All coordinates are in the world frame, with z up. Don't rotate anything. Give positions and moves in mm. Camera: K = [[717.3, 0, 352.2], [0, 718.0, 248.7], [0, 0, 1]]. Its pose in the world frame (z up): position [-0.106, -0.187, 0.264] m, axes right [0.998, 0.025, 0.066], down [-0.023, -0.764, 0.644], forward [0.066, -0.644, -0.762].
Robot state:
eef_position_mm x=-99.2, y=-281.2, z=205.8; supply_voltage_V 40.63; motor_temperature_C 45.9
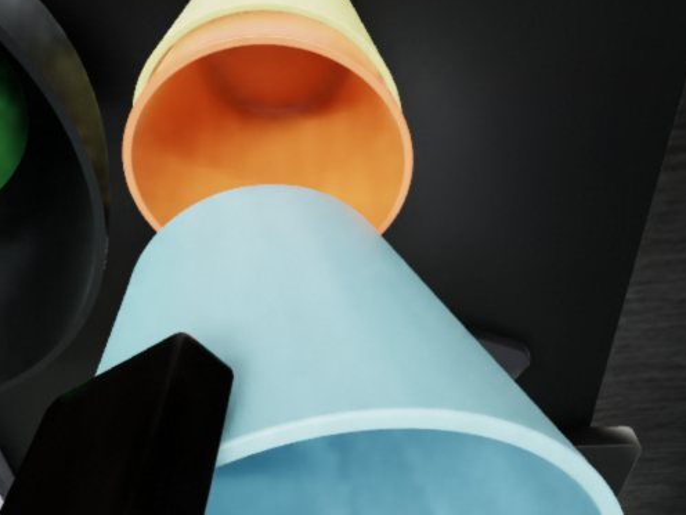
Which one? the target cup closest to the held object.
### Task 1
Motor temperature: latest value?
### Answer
45.9 C
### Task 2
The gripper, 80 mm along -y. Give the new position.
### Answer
x=-99.2, y=-361.2, z=205.8
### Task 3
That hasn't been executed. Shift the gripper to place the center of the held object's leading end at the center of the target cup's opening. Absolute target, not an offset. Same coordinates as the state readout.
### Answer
x=-99.3, y=-281.0, z=155.5
